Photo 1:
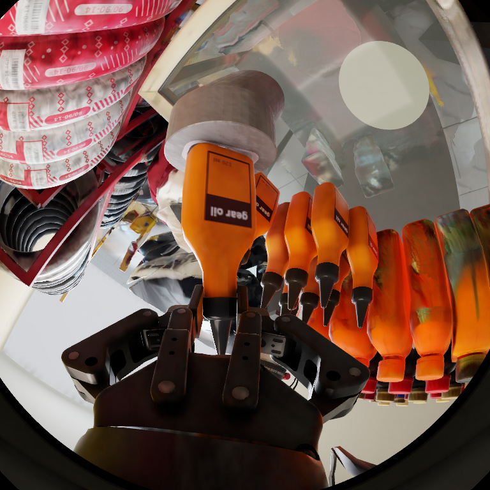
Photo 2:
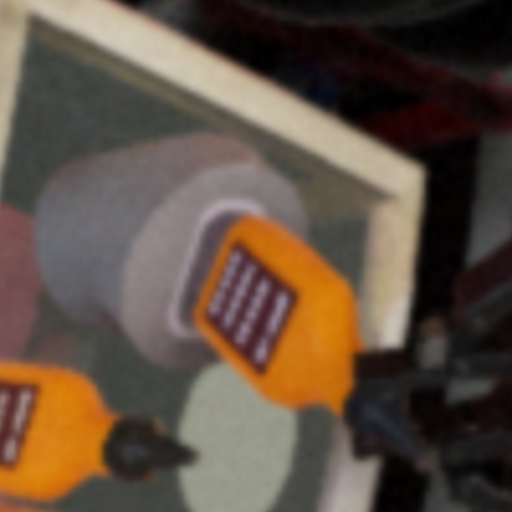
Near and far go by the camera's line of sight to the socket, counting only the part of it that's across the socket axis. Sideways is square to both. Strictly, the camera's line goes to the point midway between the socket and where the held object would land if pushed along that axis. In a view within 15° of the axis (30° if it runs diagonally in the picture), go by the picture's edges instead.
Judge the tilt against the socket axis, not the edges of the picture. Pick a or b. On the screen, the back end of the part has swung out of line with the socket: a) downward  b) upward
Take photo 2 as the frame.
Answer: b
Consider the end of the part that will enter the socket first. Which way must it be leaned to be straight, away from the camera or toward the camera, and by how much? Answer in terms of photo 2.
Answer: Away from the camera, 3°
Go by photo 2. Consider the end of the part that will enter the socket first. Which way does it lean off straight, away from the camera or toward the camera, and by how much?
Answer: Toward the camera, 3°
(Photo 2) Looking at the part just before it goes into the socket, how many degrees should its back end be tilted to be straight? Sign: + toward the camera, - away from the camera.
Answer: +3°
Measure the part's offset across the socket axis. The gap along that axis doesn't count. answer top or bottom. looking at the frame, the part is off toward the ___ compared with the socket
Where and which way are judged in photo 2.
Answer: top
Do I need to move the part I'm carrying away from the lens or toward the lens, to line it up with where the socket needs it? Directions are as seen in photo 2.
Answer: I need to move it toward the lens.
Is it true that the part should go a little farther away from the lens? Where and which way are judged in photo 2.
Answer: No
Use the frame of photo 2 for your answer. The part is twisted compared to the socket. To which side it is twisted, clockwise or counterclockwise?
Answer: Clockwise
